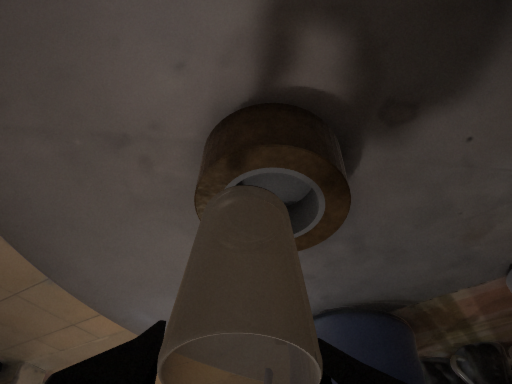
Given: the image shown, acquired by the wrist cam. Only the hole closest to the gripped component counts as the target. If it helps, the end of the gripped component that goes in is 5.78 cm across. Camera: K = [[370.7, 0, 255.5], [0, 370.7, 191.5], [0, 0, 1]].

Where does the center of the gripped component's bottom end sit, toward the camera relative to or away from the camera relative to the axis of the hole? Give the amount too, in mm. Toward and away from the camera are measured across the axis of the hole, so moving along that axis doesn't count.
4 mm away
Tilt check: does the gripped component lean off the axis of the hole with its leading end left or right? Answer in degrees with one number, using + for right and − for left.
-1
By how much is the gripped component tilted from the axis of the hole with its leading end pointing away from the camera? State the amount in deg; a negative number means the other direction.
7
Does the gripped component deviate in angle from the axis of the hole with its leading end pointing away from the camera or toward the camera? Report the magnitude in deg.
7° away
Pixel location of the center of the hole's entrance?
(272, 208)
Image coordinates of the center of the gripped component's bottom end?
(246, 217)
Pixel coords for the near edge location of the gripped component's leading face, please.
(245, 183)
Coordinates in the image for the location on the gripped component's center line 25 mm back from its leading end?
(245, 245)
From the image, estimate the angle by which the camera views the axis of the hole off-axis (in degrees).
46
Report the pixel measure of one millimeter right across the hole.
1.6
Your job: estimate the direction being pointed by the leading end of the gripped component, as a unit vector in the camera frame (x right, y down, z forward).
[0.00, -0.60, 0.80]
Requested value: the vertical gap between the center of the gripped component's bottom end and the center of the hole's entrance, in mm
5
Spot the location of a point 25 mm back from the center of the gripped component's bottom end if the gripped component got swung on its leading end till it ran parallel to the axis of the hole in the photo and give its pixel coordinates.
(244, 249)
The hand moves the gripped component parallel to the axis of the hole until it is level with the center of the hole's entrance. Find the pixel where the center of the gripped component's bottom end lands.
(246, 211)
